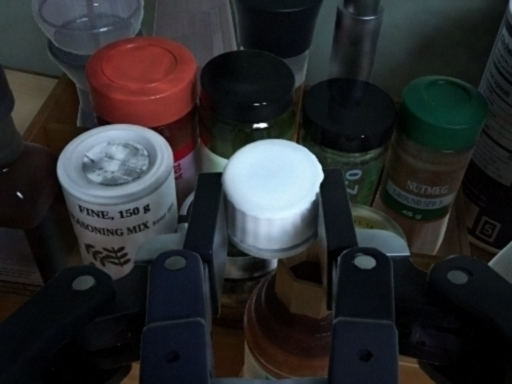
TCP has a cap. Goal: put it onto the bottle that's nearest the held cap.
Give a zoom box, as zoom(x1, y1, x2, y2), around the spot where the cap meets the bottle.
zoom(140, 134, 390, 384)
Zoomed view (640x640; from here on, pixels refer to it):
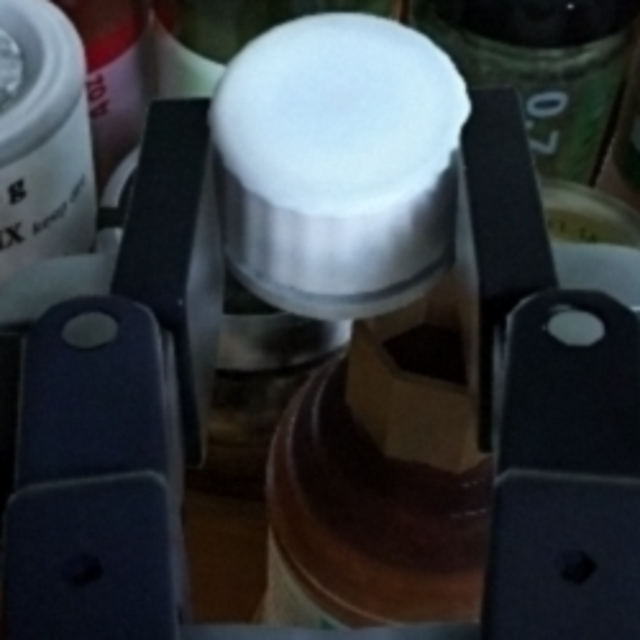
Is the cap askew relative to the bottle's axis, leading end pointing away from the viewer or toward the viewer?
away
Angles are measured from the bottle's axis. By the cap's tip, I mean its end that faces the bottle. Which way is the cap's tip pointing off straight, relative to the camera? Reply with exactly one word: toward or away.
away
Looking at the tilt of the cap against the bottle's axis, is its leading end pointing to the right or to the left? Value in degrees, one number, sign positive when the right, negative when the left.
3
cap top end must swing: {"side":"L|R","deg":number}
{"side":"R","deg":3}
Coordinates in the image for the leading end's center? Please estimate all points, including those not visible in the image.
[341, 209]
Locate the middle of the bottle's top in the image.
[452, 312]
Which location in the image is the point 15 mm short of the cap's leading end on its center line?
[338, 128]
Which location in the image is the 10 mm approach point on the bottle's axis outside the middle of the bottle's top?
[460, 259]
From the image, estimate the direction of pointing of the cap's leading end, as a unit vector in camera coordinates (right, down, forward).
[0.04, 0.61, 0.79]
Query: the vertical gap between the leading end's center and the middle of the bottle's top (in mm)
16.5 mm
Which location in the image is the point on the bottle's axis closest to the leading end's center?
[466, 223]
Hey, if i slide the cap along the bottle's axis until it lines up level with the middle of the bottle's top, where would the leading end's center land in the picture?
[334, 299]
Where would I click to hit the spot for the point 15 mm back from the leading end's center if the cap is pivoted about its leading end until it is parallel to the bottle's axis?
[347, 117]
